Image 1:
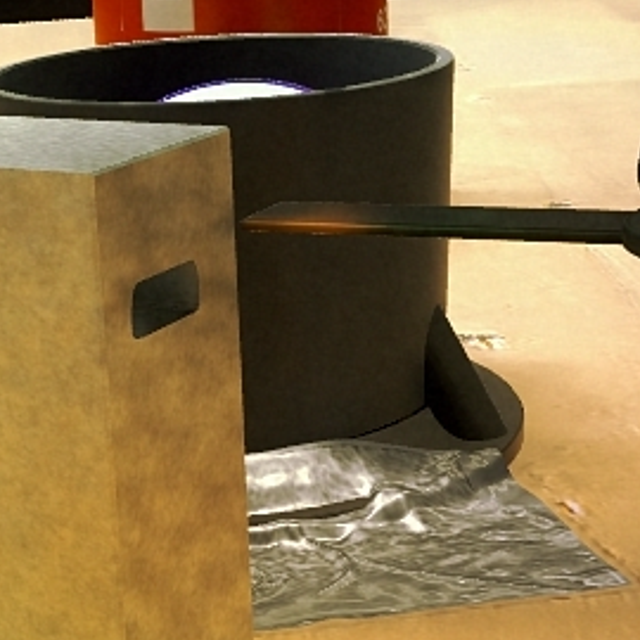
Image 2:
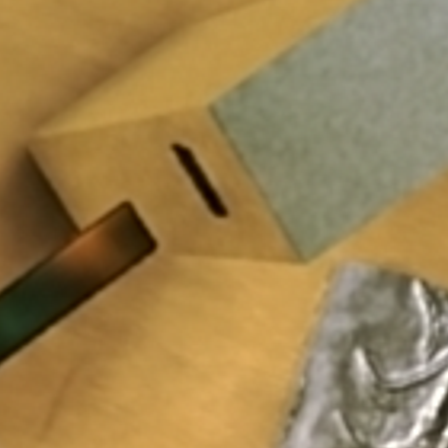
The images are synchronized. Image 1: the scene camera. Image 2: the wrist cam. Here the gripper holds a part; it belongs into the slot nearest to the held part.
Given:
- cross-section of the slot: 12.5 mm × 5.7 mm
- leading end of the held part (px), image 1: [258, 215]
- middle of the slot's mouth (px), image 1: [165, 298]
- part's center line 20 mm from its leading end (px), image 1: [456, 218]
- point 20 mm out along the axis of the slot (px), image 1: [343, 318]
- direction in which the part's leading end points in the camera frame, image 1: [-0.82, -0.08, 0.56]
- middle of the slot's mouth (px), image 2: [200, 180]
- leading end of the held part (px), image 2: [144, 222]
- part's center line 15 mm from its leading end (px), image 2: [52, 291]
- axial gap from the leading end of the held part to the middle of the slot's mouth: 12.2 mm
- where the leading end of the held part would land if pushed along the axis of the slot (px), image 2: [224, 167]
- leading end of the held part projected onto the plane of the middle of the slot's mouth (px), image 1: [149, 207]
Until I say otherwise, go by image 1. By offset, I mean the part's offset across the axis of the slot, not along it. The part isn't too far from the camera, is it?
No, it isn't.
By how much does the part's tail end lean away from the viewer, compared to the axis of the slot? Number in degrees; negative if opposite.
0.6
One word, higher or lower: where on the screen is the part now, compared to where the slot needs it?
higher
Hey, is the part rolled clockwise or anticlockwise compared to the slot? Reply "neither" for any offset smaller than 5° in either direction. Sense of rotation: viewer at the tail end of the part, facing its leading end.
neither
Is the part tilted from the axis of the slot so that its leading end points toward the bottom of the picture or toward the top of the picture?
down
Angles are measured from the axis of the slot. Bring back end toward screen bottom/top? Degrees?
Toward screen bottom, 2.9°
